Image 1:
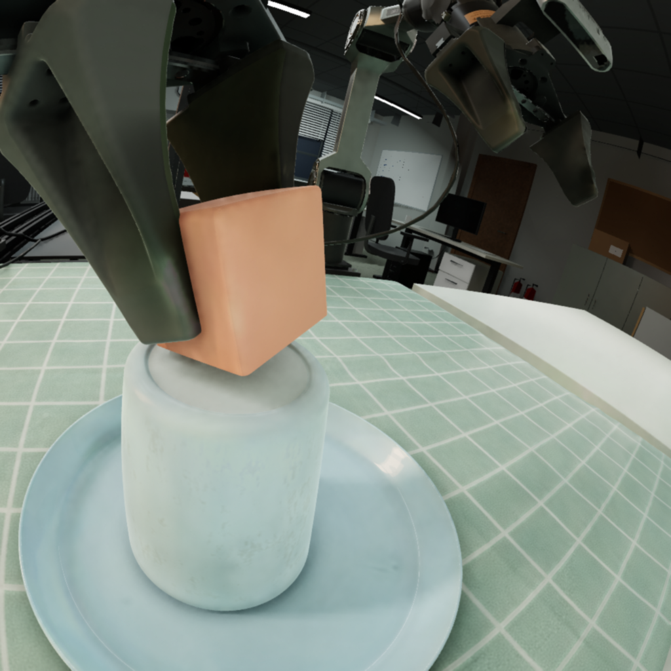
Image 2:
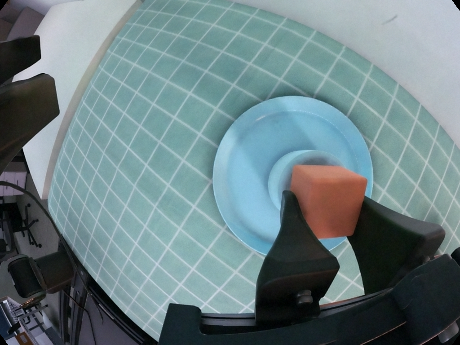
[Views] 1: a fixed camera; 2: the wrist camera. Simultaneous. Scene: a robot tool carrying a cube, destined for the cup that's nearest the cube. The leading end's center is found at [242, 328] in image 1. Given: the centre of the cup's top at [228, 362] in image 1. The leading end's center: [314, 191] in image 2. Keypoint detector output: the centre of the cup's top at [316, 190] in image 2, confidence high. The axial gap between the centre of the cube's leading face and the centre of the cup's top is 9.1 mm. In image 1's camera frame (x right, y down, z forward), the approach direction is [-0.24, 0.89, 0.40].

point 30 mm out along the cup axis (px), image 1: [243, 251]
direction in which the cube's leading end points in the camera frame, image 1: [0.06, 0.90, 0.44]
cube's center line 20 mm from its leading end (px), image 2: [326, 202]
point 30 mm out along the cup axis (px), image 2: [328, 194]
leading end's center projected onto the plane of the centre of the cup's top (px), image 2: [312, 189]
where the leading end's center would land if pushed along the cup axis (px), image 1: [238, 358]
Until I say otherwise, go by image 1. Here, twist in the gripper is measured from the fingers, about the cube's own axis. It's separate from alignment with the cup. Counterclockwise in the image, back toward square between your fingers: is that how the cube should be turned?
Yes
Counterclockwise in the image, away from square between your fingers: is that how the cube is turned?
No
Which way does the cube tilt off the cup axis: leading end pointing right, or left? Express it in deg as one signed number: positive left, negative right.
-17
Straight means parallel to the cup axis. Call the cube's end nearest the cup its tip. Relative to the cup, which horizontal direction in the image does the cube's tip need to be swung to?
Left
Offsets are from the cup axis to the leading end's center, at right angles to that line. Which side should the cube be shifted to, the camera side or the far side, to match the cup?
The camera side, 3 mm.
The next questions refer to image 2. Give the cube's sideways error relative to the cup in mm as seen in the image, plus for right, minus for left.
-4 mm
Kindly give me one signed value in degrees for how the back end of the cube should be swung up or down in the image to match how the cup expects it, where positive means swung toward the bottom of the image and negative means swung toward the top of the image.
-14°
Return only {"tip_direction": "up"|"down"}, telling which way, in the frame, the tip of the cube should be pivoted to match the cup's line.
{"tip_direction": "down"}
